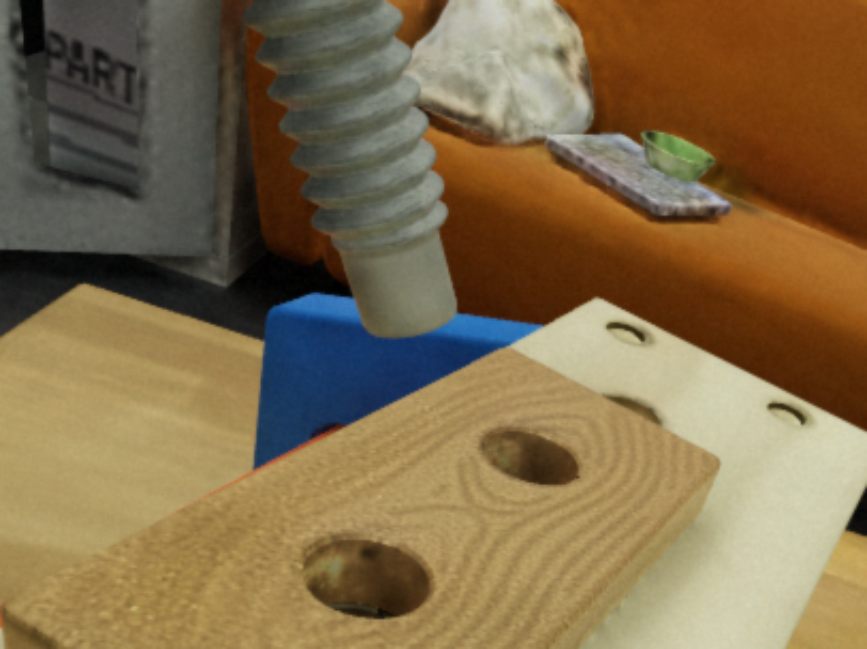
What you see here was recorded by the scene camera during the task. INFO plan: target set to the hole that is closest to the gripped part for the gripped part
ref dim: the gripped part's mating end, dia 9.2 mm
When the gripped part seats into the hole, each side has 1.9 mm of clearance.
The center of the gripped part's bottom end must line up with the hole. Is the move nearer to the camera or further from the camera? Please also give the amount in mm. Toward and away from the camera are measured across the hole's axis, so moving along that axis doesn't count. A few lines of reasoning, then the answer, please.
Lower end at (411, 320), hole at (367, 574)
Gap along the axis ≈ 29.6 mm
Pushed straight in, it lands at (365, 571)
Its miss has a component of 2.4 px further from the camera
Scale that way ≈ 5.89 px/mm
Offset = 2.4 / 5.89 = 0.4 mm
Final answer: 0.4 mm nearer

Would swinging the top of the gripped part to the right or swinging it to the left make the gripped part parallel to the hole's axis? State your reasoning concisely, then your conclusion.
Lower end at (411, 320)
20 mm back along its center line: (340, 72)
If it were straight, that would be at (455, 85)
The difference has a component of 117.7 px to the left
At about 14.05 px/mm, that's 117.7 / 14.05 = 8.4 mm
Its top leans asin(8.4 / 20) = 25° that way, so its lower end points to the right
Final answer: right

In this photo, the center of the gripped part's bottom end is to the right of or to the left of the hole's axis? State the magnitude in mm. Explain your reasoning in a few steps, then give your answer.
Lower end at (411, 320), hole at (367, 574)
Gap along the axis ≈ 29.6 mm
Pushed straight in, it lands at (365, 571)
Its miss has a component of 2.8 px to the left
Scale that way ≈ 9.84 px/mm
Offset = 2.8 / 9.84 = 0.3 mm
Final answer: 0.3 mm left
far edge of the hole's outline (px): (374, 537)
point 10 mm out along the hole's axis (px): (382, 499)
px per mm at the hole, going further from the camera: 5.9
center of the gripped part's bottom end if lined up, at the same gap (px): (414, 322)
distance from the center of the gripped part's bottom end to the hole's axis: 0.5 mm
